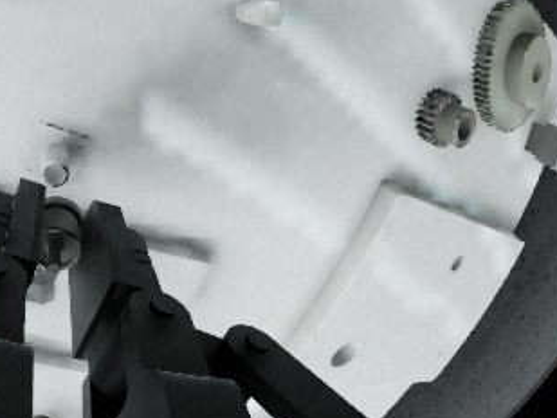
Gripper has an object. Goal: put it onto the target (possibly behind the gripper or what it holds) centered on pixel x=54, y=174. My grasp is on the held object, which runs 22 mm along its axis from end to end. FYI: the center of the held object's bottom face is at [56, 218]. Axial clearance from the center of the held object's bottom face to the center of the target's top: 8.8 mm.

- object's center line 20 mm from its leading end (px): [53, 263]
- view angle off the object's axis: 32°
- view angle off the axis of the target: 24°
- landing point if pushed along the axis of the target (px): [56, 204]
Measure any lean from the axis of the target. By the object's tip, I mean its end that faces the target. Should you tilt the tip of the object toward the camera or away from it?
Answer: away
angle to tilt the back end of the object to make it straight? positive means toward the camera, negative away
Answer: +3°
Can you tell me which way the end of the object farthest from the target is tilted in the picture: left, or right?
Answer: Left
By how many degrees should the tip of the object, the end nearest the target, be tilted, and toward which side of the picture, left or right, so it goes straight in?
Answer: 2° to the left
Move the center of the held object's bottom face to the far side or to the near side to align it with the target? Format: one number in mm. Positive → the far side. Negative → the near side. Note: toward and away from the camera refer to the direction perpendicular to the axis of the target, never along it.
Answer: -9.4
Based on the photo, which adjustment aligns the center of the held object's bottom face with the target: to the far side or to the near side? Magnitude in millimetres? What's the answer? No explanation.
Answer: near side, 9.4 mm
